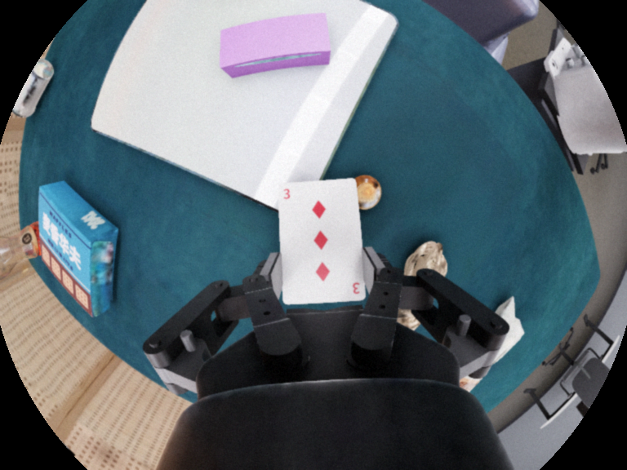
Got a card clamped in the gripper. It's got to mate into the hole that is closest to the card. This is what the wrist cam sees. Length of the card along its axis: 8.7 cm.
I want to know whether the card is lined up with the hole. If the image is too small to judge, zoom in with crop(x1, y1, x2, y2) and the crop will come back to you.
crop(140, 0, 530, 390)
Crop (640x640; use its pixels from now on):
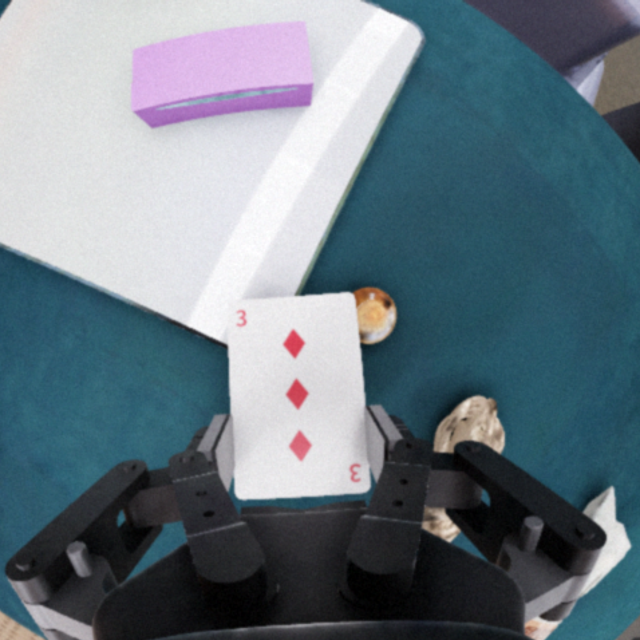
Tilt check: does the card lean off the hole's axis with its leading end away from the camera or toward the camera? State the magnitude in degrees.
Away, 26°
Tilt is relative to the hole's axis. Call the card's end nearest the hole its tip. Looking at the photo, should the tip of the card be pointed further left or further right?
It should be pointed further left.
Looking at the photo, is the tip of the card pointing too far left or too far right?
It's pointing too far right.
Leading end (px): [290, 296]
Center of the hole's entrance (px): [225, 97]
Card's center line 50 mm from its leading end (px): [297, 408]
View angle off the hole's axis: 62°
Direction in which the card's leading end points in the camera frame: [-0.06, -0.99, 0.14]
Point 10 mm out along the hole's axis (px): [226, 114]
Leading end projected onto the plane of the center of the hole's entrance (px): [273, 89]
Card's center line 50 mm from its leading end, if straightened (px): [298, 401]
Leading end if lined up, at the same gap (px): [241, 300]
